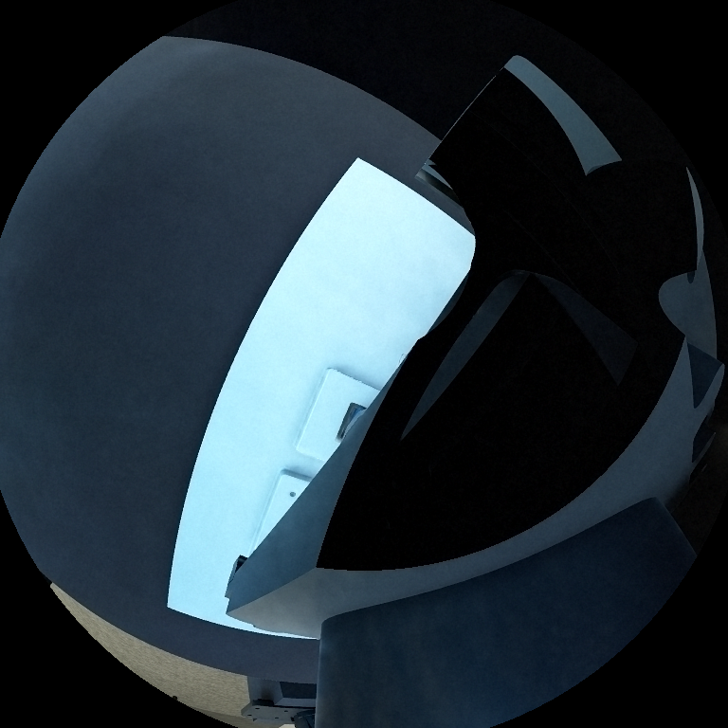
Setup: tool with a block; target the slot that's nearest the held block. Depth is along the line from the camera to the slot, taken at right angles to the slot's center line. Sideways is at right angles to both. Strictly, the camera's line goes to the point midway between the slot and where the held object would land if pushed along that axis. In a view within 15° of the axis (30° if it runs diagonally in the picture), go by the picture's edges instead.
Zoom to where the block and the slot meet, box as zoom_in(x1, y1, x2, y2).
zoom_in(300, 360, 400, 460)
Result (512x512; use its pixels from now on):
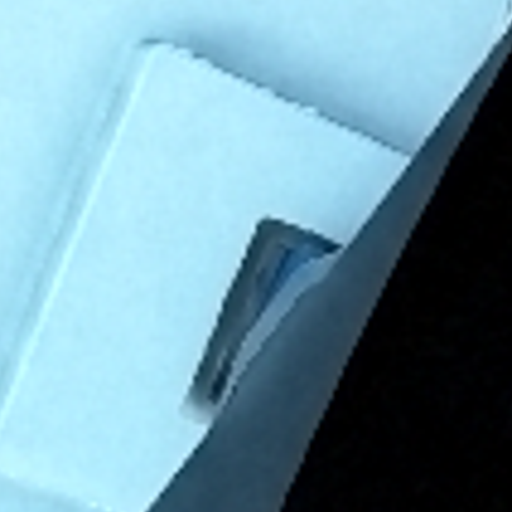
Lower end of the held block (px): [275, 336]
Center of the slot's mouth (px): [268, 332]
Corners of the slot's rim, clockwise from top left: [271, 239], [329, 264], [264, 422], [205, 400]
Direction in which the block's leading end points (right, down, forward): [-0.27, 0.05, 0.96]
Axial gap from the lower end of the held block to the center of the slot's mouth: 1.5 mm
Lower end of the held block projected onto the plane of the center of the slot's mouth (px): [271, 334]
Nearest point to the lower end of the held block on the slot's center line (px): [272, 334]
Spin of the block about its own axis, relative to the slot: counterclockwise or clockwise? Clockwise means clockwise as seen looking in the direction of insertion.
Clockwise
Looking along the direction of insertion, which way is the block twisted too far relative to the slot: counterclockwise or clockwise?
clockwise
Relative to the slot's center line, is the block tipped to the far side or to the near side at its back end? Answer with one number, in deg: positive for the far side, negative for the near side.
-5
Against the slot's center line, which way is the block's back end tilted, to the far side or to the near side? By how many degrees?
Near side, 5°
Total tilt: 5°
